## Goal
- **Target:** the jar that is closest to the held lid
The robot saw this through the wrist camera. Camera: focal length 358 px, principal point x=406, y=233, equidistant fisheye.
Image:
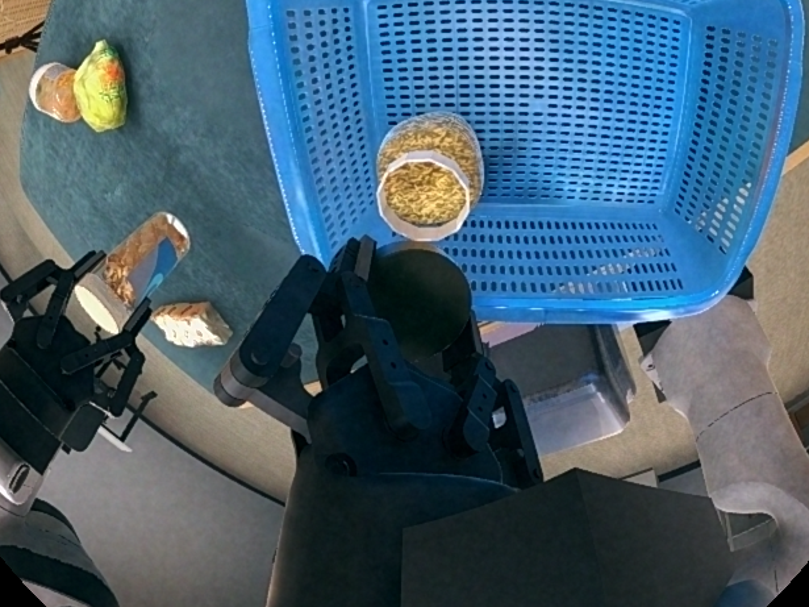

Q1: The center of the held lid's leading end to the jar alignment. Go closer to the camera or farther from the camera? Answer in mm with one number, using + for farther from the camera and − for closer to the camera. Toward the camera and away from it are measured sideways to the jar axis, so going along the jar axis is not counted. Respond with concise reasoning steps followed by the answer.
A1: Leading end at x=405, y=296, jar at x=422, y=202
Gap along the axis ≈ 50.9 mm
Pushed straight on, it lands at x=418, y=243
Its miss has a component of 40.6 px farther from the camera
Scale that way ≈ 1.34 px/mm
Offset = 40.6 / 1.34 = 30.3 mm
Final answer: -30.3
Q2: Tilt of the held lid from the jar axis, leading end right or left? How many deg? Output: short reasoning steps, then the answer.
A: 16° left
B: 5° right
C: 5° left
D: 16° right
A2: Leading end at x=405, y=296
10 mm back along its center line: x=408, y=304
If it were straight, that would be at x=402, y=309
The difference has a component of 5.3 px right
At about 1.93 px/mm, that's 5.3 / 1.93 = 2.7 mm
Its back end leans asin(2.7 / 10) = 16° that way, so its leading end points left
Final answer: A
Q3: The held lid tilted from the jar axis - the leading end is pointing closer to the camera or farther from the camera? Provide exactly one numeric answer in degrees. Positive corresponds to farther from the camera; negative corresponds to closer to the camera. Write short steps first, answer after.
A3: Leading end at x=405, y=296
10 mm back along its center line: x=408, y=304
If it were straight, that would be at x=402, y=309
The difference has a component of 4.8 px closer to the camera
At about 1.34 px/mm, that's 4.8 / 1.34 = 3.6 mm
Its back end leans asin(3.6 / 10) = 21° that way, so its leading end points farther from the camera
Final answer: 21
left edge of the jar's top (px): x=376, y=191
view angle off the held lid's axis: 27°
